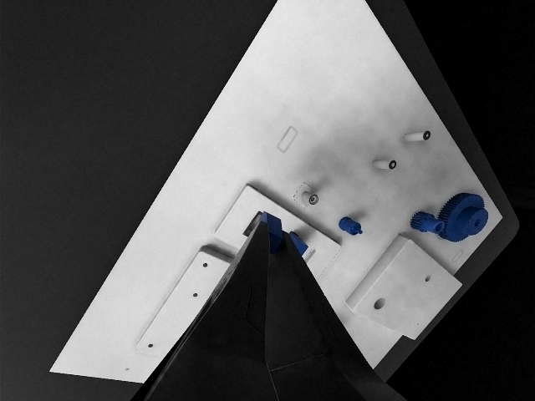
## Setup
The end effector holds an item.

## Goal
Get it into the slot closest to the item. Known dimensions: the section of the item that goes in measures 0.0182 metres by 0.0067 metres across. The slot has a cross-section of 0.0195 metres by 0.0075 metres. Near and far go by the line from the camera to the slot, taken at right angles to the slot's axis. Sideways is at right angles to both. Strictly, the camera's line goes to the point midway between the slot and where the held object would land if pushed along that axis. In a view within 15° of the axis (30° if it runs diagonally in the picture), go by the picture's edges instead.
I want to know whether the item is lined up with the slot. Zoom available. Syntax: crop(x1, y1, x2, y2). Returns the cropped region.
crop(190, 160, 300, 270)
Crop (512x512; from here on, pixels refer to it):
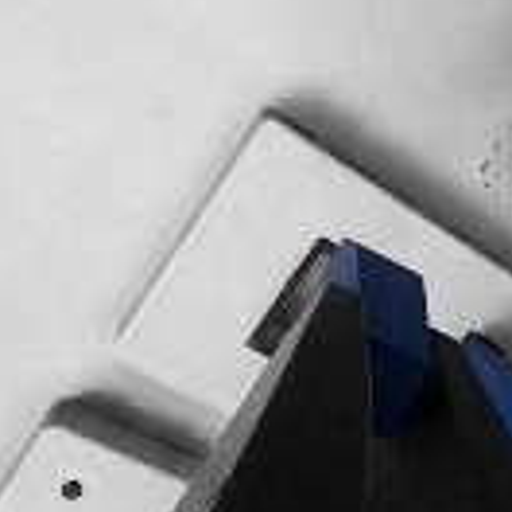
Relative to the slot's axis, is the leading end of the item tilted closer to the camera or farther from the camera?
Farther
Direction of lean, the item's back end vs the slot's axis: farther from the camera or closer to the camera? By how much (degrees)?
Closer, 4 deg
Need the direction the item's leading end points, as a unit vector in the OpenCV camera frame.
[-0.21, -0.19, 0.96]
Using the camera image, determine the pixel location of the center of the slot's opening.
(308, 304)
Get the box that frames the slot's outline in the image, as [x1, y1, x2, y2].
[261, 250, 355, 357]
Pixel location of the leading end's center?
(333, 304)
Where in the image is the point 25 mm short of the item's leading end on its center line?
(374, 384)
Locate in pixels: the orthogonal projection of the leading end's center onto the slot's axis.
(344, 391)
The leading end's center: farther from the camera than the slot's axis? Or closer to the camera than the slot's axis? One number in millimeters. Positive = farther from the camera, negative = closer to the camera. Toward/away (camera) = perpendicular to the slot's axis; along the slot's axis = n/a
-13
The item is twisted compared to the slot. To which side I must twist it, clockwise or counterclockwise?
Clockwise
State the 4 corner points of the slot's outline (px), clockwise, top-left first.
(322, 250), (355, 270), (295, 357), (261, 338)
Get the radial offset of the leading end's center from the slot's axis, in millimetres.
14 mm
